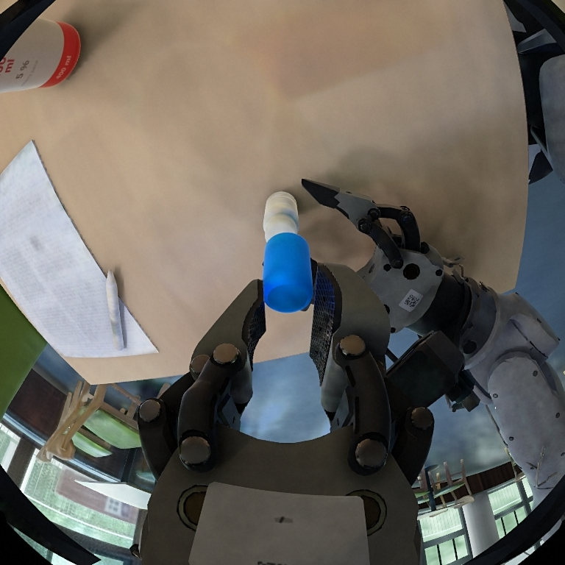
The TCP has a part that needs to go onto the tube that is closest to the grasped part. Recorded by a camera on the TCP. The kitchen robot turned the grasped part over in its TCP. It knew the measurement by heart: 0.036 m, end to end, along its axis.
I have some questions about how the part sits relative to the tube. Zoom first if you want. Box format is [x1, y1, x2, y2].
[230, 190, 370, 330]
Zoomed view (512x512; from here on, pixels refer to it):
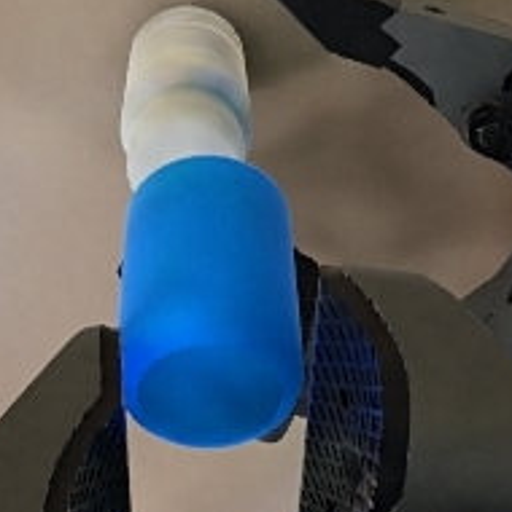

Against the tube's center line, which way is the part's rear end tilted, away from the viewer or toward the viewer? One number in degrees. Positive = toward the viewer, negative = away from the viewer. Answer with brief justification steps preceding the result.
Leading end at x=207, y=221
30 mm back along its center line: x=209, y=362
If it were straight, that would be at x=211, y=336
The difference has a component of 27.5 px away from the viewer
At about 6.31 px/mm, that's 27.5 / 6.31 = 4.4 mm
Its rear end leans asin(4.4 / 30) = 8° that way, so its leading end points toward the viewer
Final answer: -8

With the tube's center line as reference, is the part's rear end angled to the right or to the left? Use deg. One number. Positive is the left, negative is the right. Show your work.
Leading end at x=207, y=221
30 mm back along its center line: x=209, y=362
If it were straight, that would be at x=211, y=336
The difference has a component of 2.6 px to the left
At about 7.84 px/mm, that's 2.6 / 7.84 = 0.3 mm
Its rear end leans asin(0.3 / 30) = 1° that way, so its leading end points to the right
Final answer: 1

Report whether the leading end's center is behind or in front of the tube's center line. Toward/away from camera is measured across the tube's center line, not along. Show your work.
Leading end at x=207, y=221, tube at x=186, y=169
Gap along the axis ≈ 31.8 mm
Pushed straight on, it lands at x=204, y=136
Its miss has a component of 32.6 px toward the viewer
Scale that way ≈ 5.01 px/mm
Offset = 32.6 / 5.01 = 6.5 mm
Final answer: in front
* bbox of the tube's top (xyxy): [126, 114, 247, 221]
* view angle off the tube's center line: 26°
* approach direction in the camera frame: [0.00, -0.58, 0.82]
